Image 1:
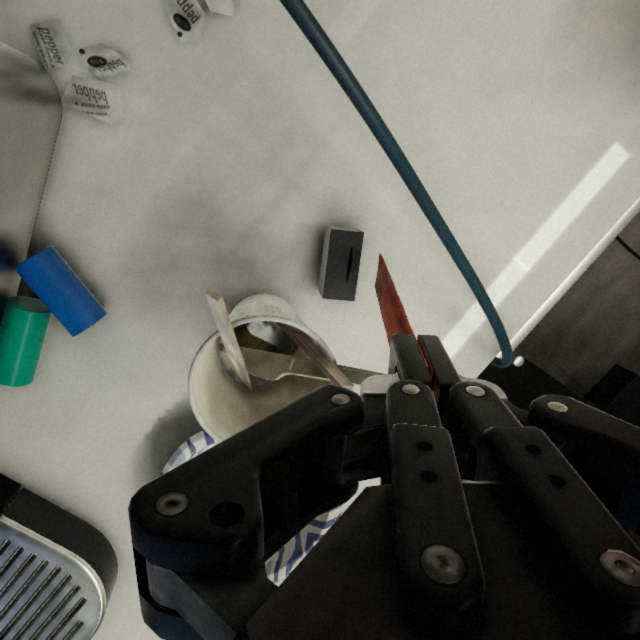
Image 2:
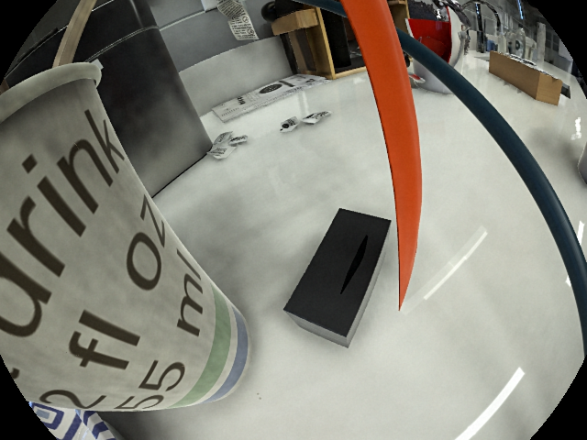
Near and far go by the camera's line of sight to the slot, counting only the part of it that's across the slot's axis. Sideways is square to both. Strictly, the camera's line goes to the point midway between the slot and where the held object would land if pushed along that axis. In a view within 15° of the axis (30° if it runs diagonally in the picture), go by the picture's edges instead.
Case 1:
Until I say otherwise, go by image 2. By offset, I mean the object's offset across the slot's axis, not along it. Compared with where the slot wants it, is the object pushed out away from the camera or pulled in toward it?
Pulled in
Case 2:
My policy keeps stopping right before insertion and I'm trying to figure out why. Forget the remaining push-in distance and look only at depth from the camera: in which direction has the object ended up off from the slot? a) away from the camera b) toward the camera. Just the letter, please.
b
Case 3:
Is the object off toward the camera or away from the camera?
toward the camera
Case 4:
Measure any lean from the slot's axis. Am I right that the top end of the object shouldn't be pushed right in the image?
No
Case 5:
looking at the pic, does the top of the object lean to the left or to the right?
left
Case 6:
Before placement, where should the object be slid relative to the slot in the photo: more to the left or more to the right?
It should be slid more to the left.
